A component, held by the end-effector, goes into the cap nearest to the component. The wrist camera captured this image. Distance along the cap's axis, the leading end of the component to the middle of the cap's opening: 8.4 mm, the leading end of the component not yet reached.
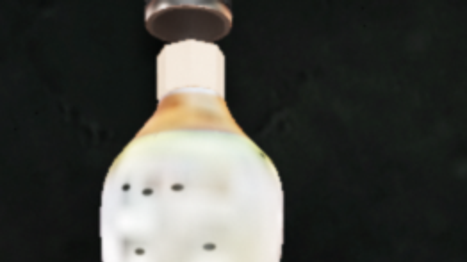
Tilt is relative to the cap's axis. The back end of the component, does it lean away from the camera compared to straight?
No

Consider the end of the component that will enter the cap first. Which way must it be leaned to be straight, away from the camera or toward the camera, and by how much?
Toward the camera, 5°

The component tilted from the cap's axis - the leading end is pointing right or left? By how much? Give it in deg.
1° left

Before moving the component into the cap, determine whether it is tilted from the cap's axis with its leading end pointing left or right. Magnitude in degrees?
1° left

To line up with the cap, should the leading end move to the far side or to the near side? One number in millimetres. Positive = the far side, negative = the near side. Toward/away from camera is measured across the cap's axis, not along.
-4.8

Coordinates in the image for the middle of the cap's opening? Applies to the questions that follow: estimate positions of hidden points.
[188, 26]

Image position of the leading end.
[190, 56]

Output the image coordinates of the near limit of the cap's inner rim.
[188, 8]

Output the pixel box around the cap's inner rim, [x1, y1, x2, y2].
[152, 8, 225, 41]

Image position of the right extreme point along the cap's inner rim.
[225, 27]

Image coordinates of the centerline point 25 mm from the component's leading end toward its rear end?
[191, 124]

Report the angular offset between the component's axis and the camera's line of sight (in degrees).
65

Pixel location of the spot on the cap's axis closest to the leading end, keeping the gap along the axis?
[188, 51]

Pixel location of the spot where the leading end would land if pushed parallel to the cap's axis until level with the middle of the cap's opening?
[191, 32]

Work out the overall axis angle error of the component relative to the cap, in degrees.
6
